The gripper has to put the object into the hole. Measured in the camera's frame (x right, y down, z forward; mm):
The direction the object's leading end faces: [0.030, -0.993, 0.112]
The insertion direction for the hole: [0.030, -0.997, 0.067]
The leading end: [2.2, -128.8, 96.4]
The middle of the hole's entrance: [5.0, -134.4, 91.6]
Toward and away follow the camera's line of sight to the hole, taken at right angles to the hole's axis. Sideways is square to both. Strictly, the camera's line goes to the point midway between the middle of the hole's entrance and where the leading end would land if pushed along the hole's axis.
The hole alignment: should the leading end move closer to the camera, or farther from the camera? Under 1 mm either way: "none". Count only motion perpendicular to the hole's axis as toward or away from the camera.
Closer

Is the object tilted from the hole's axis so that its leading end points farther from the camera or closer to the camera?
Farther

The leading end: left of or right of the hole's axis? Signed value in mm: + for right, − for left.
-2.5
